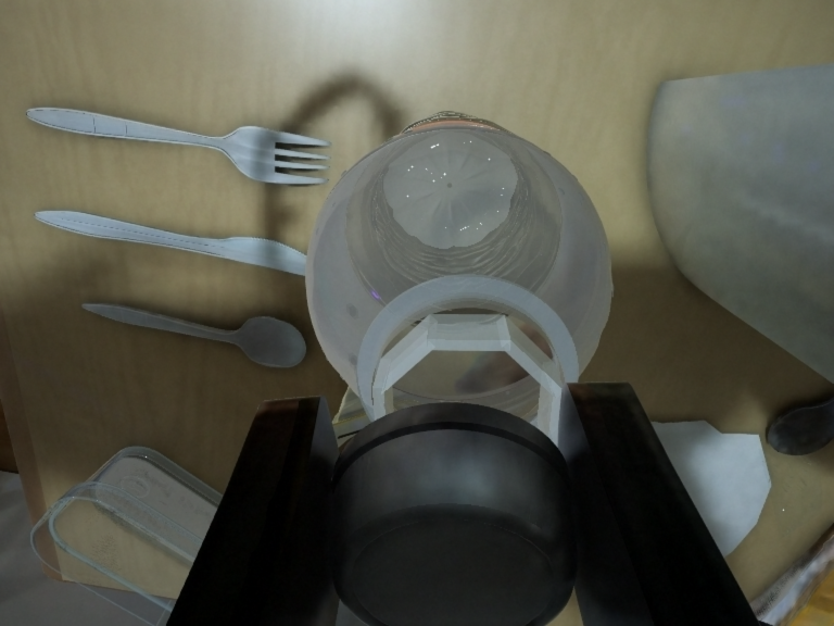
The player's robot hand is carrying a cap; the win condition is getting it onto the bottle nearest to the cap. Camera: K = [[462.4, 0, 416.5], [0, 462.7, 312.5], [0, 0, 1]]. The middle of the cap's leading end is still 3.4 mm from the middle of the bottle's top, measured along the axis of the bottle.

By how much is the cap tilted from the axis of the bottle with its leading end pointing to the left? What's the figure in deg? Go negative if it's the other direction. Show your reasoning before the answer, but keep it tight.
Leading end at [449, 495]
10 mm back along its center line: [450, 574]
If it were straight, that would be at [450, 569]
The difference has a component of 0.5 px to the right
At about 9.53 px/mm, that's 0.5 / 9.53 = 0.1 mm
Its tail end leans asin(0.1 / 10) = 1° that way, so its leading end points to the left
Final answer: 1
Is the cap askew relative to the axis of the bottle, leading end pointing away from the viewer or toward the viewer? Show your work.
If it were straight, the cap would be seen about 45° from end-on
It's seen about 51° from end-on
Its tail end leans 51 - 45 = 6° away from the viewer, so its leading end points toward the viewer
Final answer: toward
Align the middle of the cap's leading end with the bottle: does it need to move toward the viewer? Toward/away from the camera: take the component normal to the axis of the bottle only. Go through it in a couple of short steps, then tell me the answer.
Leading end at [449, 495], bottle at [467, 423]
Gap along the axis ≈ 3.4 mm
Pushed straight on, it lands at [449, 476]
Its miss has a component of 52.7 px away from the viewer
Scale that way ≈ 6.25 px/mm
Offset = 52.7 / 6.25 = 8.4 mm
Final answer: yes
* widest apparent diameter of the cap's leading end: 239 px
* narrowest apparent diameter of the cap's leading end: 167 px
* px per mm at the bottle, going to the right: 8.1
